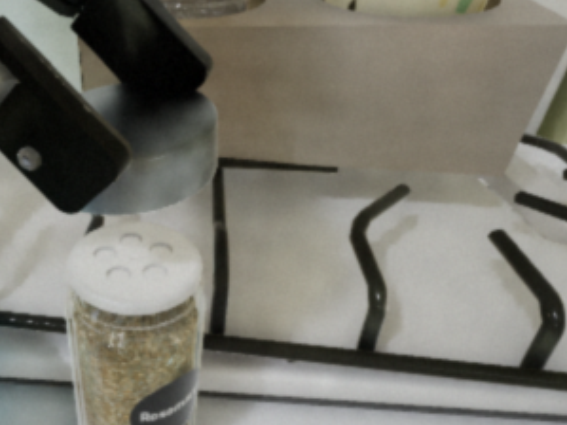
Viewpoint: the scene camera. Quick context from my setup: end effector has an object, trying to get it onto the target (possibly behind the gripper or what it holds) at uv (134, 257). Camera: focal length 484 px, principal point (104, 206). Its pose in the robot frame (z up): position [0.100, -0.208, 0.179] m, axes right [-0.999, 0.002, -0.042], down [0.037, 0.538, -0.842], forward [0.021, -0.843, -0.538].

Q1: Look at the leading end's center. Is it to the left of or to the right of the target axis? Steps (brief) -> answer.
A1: Leading end at (128, 165), target at (134, 257)
Gap along the axis ≈ 29.3 mm
Pushed straight on, it lands at (130, 254)
Its miss has a component of 3.8 px to the left
Scale that way ≈ 3.46 px/mm
Offset = 3.8 / 3.46 = 1.1 mm
So: left

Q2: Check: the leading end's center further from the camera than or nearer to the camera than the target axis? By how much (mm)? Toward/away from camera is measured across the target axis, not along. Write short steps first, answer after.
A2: Leading end at (128, 165), target at (134, 257)
Gap along the axis ≈ 29.3 mm
Pushed straight on, it lands at (130, 254)
Its miss has a component of 2.5 px further from the camera
Scale that way ≈ 2.16 px/mm
Offset = 2.5 / 2.16 = 1.2 mm
So: further, 1.2 mm

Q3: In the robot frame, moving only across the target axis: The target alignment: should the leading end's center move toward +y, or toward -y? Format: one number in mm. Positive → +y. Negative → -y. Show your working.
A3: Move to the right ≈ 1.1 mm, along [-1.00, 0.04, 0.00]
Move further from the camera ≈ -1.2 mm, along [-0.04, -1.00, 0.00]
y: 1.1 × 0.04 + -1.2 × -1.0 = 1.2 mm
So: 1.2

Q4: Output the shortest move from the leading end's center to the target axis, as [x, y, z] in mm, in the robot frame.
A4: [-1.1, 1.2, 0.0]

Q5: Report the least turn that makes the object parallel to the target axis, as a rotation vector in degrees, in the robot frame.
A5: [2, -5, 0]

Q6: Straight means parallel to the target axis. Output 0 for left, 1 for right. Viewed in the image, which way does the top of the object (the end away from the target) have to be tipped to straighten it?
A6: 1

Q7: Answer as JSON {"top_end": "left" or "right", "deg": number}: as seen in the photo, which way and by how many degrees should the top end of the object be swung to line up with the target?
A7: {"top_end": "right", "deg": 5}

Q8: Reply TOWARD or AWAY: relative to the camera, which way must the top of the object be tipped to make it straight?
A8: AWAY

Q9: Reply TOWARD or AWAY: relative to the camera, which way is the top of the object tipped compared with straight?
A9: TOWARD

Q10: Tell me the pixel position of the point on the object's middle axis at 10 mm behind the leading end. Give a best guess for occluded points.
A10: (124, 130)

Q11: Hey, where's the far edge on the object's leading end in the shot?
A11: (128, 126)

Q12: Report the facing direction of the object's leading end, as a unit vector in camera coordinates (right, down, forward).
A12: [0.13, 0.81, 0.57]

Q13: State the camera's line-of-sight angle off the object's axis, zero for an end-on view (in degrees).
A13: 60 degrees
